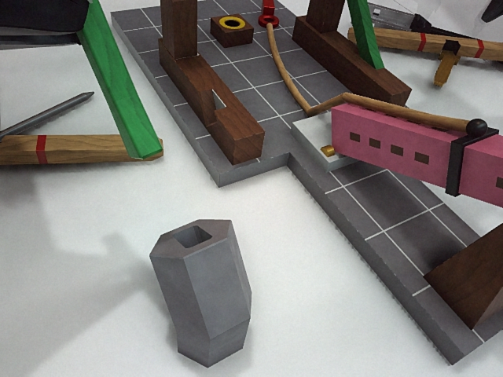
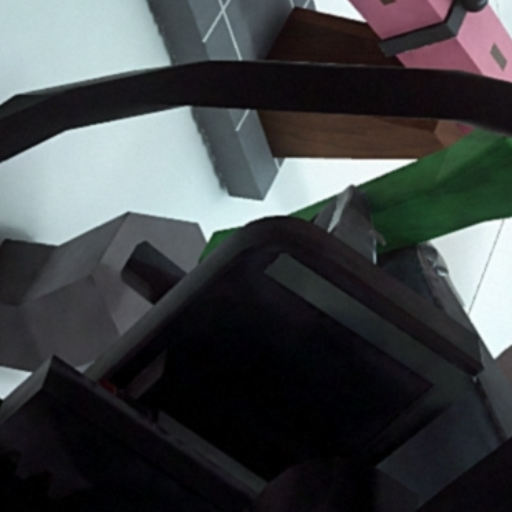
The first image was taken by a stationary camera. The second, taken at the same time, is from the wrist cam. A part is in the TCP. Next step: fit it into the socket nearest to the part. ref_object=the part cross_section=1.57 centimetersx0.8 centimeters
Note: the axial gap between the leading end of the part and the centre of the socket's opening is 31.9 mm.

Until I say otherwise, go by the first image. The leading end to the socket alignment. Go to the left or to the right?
Right
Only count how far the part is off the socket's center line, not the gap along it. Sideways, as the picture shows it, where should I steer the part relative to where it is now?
Further right
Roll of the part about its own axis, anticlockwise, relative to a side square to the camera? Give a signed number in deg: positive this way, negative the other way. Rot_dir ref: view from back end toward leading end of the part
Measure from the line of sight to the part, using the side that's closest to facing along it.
13
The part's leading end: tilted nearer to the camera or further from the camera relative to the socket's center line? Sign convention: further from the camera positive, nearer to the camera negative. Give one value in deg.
-2
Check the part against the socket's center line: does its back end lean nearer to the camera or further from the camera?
Further
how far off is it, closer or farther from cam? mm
closer, 0.6 mm
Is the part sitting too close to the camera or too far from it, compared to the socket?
Too close
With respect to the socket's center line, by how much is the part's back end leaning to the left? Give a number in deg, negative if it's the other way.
5
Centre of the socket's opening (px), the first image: (191, 236)
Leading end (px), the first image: (146, 155)
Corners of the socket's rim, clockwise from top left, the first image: (171, 235), (196, 224), (213, 237), (186, 249)
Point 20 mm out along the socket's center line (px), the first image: (174, 183)
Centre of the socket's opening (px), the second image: (163, 283)
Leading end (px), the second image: (238, 270)
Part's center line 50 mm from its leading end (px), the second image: (400, 209)
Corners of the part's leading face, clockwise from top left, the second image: (213, 228), (281, 275), (263, 313), (193, 265)
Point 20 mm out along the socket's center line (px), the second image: (219, 261)
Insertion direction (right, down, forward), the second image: [-0.64, 0.29, 0.71]
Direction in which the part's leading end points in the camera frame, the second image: [-0.58, 0.27, 0.77]
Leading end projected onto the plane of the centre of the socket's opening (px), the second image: (147, 305)
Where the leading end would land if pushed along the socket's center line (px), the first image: (175, 242)
